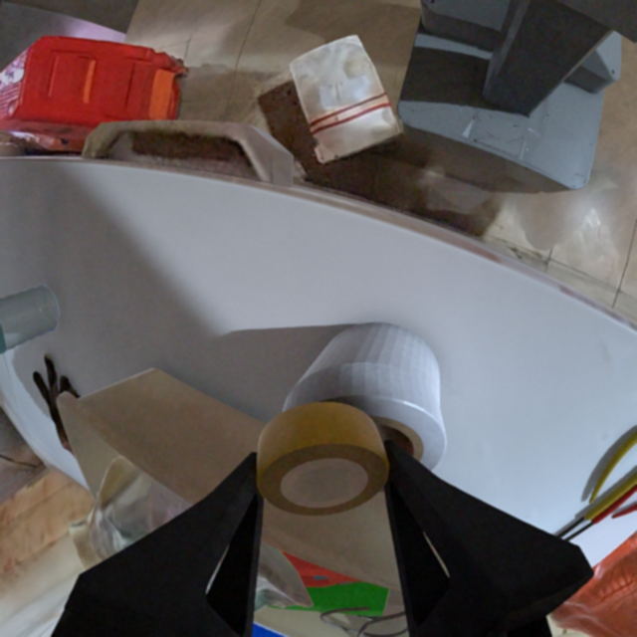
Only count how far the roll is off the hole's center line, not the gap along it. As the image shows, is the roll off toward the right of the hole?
No

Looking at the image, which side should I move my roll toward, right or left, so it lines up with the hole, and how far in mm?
Right, 16 mm

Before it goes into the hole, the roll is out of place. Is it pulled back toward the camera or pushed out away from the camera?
Pulled back

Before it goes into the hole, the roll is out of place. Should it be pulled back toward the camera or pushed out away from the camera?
Pushed out

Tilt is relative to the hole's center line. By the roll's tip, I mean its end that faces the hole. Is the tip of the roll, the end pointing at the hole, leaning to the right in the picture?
No

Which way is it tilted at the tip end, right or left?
left

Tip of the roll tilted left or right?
Left

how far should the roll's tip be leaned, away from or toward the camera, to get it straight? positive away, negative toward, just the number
-6°
